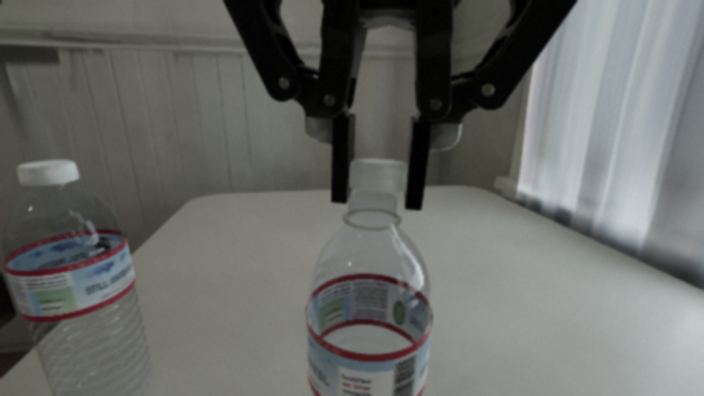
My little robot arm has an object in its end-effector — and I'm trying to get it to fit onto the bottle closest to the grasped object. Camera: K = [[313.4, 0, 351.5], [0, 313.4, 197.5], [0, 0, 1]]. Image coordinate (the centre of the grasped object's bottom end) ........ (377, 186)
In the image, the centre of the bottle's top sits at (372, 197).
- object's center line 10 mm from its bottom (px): (379, 165)
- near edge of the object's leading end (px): (378, 192)
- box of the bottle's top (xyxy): [348, 190, 397, 204]
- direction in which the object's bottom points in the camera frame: [-0.04, 0.97, 0.22]
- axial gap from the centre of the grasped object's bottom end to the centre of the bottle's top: 4.5 mm
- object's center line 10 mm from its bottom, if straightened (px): (378, 165)
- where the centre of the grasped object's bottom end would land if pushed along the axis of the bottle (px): (377, 195)

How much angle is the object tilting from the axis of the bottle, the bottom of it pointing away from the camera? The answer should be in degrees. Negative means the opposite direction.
-4.3
